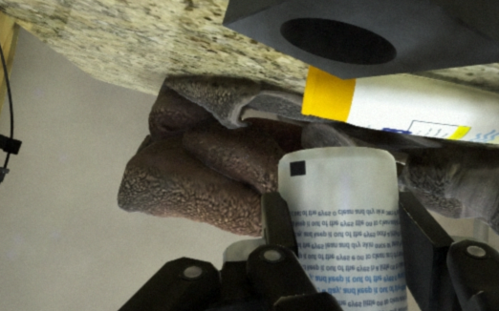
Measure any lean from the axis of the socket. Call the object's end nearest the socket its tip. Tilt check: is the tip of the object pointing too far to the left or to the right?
left

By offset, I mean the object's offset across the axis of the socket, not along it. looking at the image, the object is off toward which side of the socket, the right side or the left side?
the right side

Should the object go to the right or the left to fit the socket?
It should go to the left.

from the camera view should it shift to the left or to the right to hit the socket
to the left

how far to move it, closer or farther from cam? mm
closer, 3.0 mm

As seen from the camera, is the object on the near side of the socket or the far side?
far
